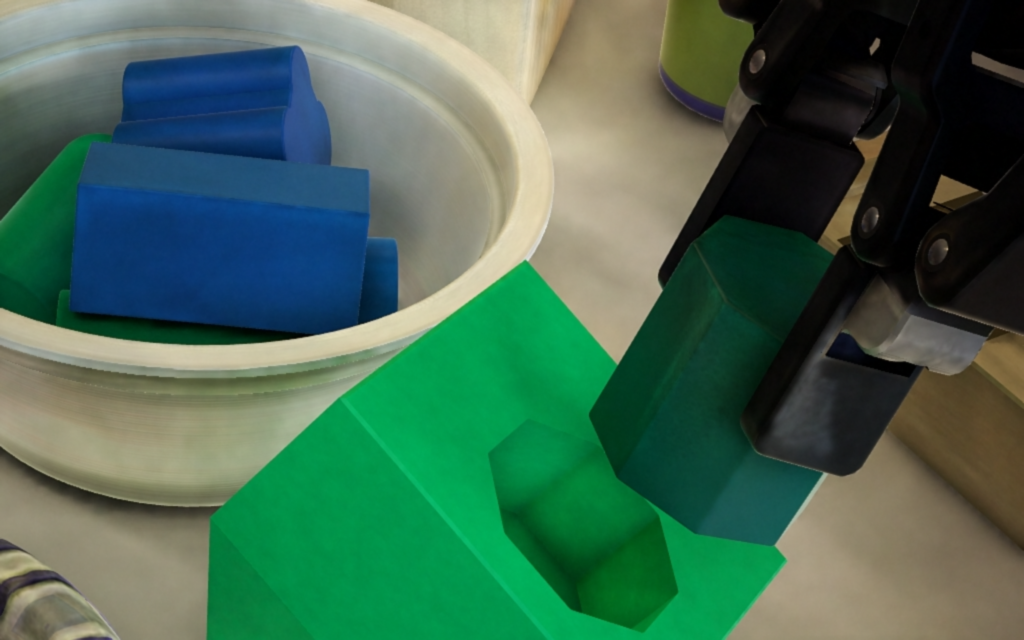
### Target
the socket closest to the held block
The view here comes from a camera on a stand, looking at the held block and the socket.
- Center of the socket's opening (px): [584, 523]
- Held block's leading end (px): [695, 464]
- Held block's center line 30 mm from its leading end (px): [779, 333]
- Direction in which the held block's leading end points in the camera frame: [-0.43, 0.76, 0.49]
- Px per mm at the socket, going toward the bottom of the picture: 5.8
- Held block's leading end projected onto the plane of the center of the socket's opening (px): [623, 522]
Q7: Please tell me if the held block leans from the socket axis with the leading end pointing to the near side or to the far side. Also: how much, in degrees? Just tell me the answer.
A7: Far side, 1°
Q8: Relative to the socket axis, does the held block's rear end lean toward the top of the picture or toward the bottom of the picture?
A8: Up
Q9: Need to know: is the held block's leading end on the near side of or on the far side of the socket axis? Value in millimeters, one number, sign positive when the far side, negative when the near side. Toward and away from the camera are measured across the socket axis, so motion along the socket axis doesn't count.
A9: 10
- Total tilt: 16°
